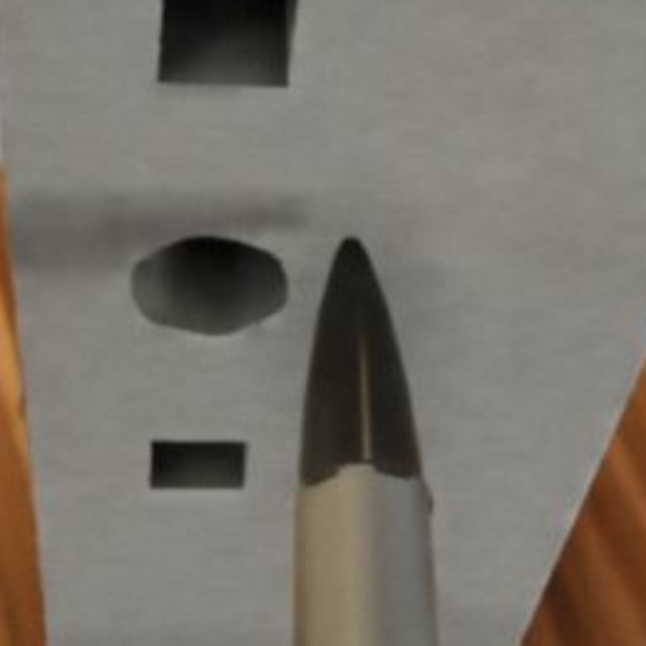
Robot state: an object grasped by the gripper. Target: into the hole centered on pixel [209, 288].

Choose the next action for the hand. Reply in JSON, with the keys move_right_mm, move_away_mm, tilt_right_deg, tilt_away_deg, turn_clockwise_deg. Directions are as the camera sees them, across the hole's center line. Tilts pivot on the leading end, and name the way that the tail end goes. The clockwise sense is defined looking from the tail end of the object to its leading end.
{"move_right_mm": -9.9, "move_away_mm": 9.4, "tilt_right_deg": 1, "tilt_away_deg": 0, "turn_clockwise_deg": 0}

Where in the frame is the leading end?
[350, 243]

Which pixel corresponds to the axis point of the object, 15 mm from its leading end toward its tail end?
[358, 446]

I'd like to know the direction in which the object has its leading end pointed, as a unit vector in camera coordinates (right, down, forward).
[-0.05, -0.70, 0.71]

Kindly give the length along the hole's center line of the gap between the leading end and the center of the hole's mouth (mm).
3

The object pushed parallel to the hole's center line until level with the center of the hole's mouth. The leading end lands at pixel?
[348, 205]

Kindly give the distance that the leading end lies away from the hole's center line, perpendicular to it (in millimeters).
14
